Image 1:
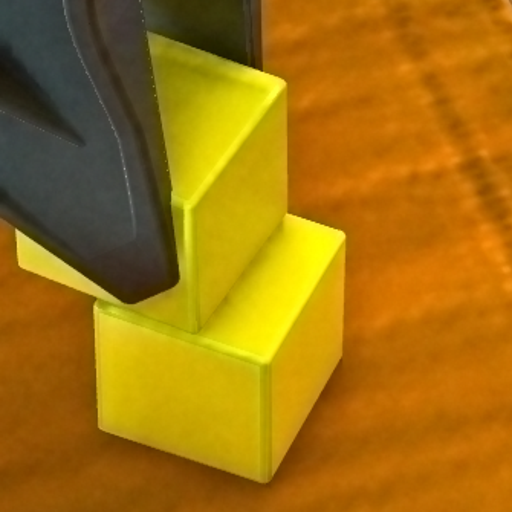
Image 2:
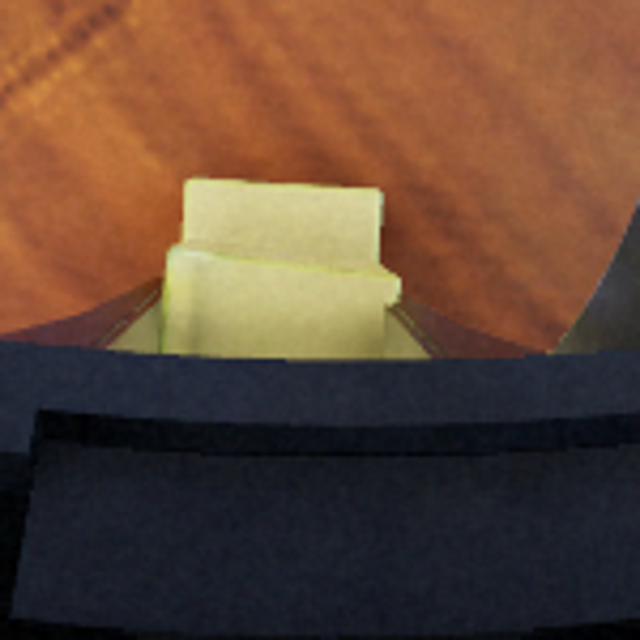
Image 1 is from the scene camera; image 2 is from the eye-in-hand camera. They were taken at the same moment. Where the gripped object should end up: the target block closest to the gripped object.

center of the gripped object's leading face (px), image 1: [154, 239]
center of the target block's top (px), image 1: [221, 267]
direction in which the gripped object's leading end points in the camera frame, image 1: [-0.09, 0.67, 0.74]
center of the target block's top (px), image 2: [278, 277]
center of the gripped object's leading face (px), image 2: [272, 349]
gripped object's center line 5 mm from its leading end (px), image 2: [272, 354]
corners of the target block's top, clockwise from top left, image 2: [183, 176], [382, 187], [375, 375], [173, 364]
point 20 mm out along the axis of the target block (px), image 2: [275, 287]
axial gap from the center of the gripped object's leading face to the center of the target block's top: 0.001 m
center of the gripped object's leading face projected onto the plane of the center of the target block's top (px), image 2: [273, 349]
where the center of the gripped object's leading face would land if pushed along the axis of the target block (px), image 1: [154, 243]
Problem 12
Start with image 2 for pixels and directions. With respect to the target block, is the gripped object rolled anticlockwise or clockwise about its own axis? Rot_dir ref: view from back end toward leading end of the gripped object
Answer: clockwise
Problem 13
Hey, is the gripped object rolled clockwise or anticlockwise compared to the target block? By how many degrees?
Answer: clockwise, 4 degrees
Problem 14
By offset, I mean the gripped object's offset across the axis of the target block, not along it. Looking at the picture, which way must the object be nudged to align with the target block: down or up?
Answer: Up
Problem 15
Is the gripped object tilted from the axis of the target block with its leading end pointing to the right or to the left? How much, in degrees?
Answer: left, 1 degree
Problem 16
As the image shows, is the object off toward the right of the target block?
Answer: No
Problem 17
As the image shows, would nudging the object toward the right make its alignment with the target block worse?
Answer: No
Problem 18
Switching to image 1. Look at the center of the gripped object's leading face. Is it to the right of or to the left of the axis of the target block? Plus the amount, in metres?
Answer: left, 0.010 m
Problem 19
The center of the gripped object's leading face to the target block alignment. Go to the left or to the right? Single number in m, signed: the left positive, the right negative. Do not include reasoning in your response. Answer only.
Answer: -0.010
